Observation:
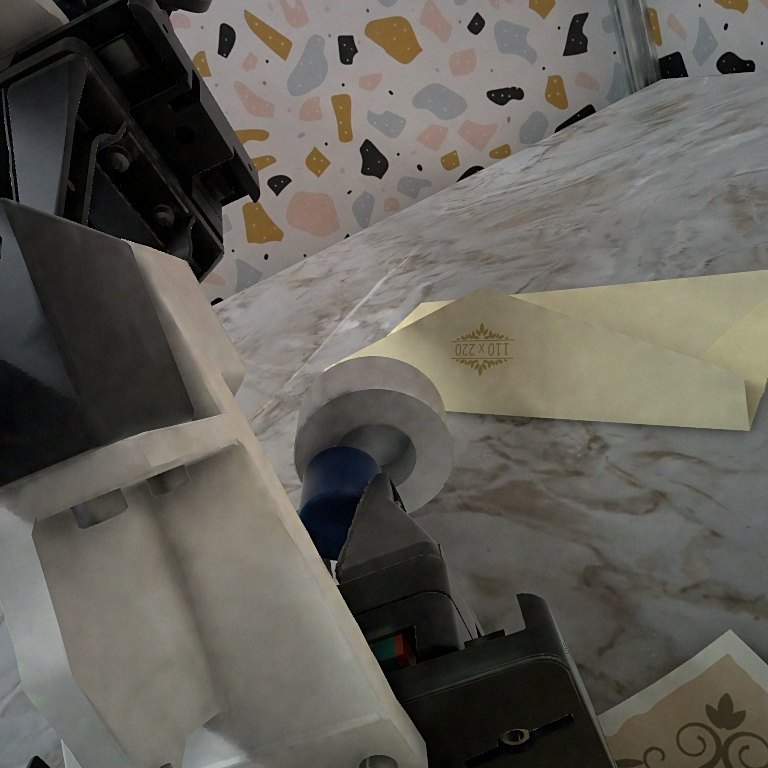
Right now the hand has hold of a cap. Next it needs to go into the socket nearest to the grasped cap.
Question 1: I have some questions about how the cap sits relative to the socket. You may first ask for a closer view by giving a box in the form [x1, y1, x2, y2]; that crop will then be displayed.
[240, 390, 460, 610]
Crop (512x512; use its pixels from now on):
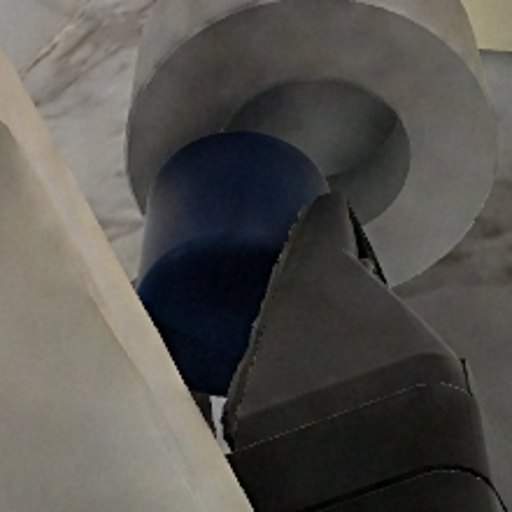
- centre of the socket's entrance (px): [312, 159]
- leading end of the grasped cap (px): [239, 208]
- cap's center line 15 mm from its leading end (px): [237, 273]
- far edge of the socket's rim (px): [312, 238]
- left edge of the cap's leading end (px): [147, 209]
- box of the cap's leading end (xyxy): [147, 130, 331, 282]
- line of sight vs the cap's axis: 35°
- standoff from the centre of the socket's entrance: 0.9 mm
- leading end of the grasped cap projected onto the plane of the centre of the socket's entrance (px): [239, 204]
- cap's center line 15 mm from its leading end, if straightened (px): [238, 276]

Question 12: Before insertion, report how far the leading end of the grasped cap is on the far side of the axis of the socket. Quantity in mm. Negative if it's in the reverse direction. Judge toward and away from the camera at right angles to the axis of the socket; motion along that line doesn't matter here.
7.3

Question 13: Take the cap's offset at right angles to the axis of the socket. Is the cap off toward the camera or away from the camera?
away from the camera
